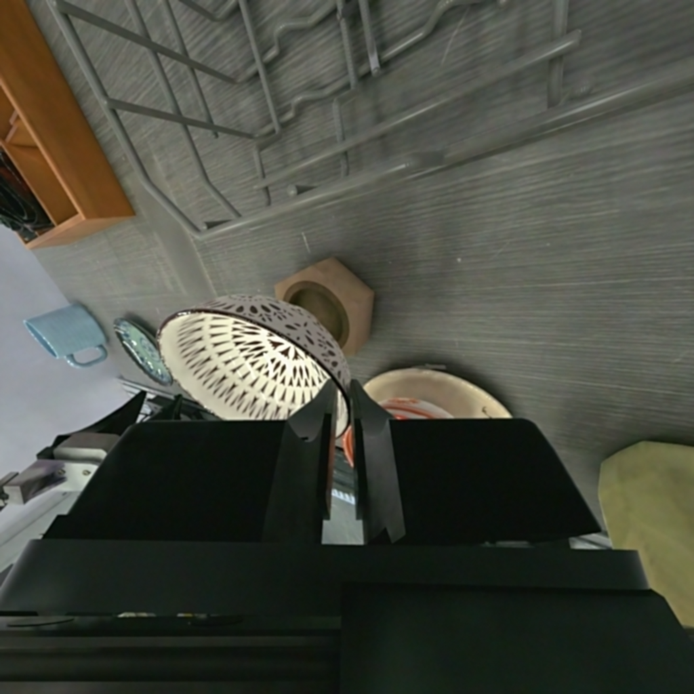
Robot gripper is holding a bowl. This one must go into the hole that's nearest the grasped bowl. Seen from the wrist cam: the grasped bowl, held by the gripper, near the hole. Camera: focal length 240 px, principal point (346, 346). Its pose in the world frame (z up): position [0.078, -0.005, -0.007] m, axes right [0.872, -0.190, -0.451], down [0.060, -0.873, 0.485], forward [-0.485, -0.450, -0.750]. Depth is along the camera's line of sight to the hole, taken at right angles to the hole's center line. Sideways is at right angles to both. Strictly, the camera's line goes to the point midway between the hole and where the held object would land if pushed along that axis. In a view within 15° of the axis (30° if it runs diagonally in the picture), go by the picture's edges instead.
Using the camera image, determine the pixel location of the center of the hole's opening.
(314, 320)
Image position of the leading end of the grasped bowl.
(295, 330)
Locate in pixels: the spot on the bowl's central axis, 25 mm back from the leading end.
(281, 353)
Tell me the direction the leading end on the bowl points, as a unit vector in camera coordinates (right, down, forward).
[0.25, -0.66, 0.71]
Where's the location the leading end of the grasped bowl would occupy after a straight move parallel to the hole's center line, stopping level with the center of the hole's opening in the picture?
(314, 317)
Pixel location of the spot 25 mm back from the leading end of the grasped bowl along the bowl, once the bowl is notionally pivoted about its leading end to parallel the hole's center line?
(273, 346)
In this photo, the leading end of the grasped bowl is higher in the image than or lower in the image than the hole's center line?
Higher
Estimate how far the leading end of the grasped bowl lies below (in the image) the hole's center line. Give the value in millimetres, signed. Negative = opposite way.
-2
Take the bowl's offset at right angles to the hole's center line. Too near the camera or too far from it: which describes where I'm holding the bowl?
Too near the camera.
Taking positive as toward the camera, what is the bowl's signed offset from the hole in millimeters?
+3 mm
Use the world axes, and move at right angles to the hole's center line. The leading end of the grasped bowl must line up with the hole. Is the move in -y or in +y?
-y
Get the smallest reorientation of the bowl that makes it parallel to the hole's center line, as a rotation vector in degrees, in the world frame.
[-12, -10, 0]
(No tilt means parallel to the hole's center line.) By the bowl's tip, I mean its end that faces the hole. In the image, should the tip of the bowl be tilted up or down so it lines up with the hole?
down
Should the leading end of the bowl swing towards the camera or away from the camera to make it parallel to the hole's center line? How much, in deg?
3° towards
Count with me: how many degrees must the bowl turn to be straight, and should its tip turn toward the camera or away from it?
3 degrees, toward the camera.
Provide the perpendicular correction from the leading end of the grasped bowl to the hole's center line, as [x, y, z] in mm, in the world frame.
[-1.6, -2.8, 0.0]
